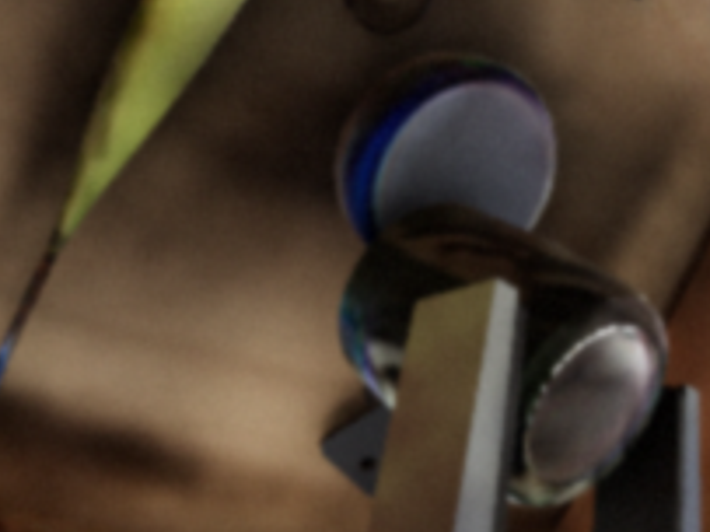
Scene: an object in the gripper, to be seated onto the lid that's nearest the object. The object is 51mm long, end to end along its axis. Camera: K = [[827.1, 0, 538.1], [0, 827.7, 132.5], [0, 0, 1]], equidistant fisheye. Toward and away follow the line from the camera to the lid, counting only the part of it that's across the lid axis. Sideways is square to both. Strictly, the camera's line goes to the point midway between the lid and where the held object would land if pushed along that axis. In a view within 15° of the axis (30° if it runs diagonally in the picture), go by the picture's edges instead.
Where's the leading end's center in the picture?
(420, 293)

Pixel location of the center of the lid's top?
(466, 177)

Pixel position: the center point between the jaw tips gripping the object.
(571, 359)

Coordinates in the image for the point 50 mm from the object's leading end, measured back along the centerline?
(594, 393)

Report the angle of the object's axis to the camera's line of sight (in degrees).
36 deg

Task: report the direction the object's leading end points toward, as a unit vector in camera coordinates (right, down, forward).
[-0.62, -0.15, 0.77]

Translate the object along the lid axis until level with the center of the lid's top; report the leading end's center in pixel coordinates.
(410, 284)

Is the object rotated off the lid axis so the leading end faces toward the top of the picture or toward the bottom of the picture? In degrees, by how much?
Down, 7 deg

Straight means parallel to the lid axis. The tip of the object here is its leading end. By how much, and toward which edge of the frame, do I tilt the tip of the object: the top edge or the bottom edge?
7° toward the top edge

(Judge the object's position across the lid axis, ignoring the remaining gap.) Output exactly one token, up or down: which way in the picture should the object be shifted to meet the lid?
up

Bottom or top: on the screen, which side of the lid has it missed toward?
bottom
